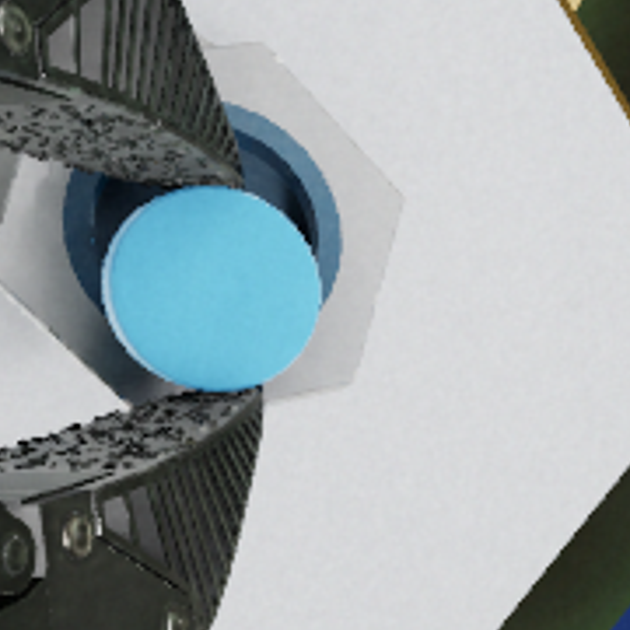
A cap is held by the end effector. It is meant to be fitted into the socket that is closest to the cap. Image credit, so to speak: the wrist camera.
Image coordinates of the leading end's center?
(208, 291)

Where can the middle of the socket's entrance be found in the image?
(208, 230)

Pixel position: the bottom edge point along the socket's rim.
(208, 339)

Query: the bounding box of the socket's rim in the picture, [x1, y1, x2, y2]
[90, 121, 318, 338]

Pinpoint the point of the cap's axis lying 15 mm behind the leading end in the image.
(218, 290)

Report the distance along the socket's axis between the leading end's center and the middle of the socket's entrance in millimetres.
Unclear when looking along the axis: roughly 5 to 28 mm. A look from the side would settle it.

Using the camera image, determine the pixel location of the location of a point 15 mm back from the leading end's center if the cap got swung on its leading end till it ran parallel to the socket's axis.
(213, 275)

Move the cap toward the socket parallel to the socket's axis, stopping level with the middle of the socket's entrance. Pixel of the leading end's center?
(205, 300)

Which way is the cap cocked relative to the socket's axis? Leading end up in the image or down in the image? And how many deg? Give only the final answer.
Up, 9 degrees

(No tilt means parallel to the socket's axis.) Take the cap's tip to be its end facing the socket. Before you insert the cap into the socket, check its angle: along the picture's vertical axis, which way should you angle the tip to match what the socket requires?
Down

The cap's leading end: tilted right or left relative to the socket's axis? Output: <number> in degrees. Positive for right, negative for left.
-3

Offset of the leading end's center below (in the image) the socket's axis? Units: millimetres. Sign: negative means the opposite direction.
12.5

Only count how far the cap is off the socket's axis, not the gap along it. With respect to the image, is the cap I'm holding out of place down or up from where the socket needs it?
down
